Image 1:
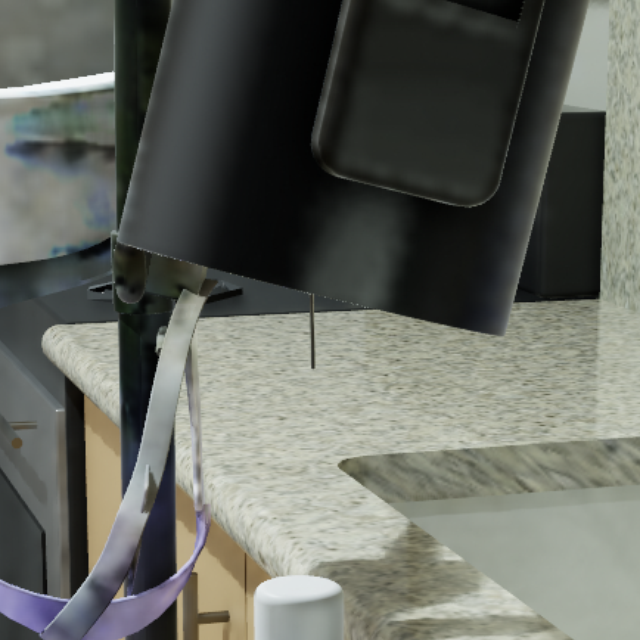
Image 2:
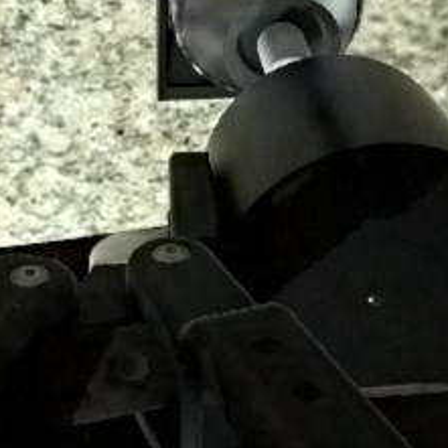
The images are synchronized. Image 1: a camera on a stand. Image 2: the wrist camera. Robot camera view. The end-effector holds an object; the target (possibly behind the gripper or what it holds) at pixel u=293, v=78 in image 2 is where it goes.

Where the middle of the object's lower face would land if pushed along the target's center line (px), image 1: (310, 583)
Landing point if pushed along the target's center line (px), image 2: (292, 73)
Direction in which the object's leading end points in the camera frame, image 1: [-0.24, 0.96, 0.12]
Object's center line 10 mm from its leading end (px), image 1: (329, 213)
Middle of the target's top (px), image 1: (299, 585)
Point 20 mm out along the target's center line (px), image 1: (299, 438)
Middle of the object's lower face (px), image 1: (310, 289)
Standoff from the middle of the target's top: 39.4 mm
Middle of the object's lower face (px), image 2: (329, 177)
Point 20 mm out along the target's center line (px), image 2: (311, 127)
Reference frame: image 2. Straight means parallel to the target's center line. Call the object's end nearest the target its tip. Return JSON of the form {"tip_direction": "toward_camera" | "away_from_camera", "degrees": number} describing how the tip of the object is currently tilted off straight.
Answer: {"tip_direction": "away_from_camera", "degrees": 15.6}
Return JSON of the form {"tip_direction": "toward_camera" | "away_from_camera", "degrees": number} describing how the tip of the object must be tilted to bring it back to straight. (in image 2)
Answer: {"tip_direction": "toward_camera", "degrees": 15.6}
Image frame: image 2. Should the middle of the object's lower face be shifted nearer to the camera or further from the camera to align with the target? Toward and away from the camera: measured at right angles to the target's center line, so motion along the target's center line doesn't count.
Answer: Further
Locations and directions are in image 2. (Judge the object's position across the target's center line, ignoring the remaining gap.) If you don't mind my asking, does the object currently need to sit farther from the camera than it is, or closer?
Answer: farther
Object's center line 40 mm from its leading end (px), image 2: (369, 275)
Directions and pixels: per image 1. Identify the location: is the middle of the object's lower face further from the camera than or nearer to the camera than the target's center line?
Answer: Further
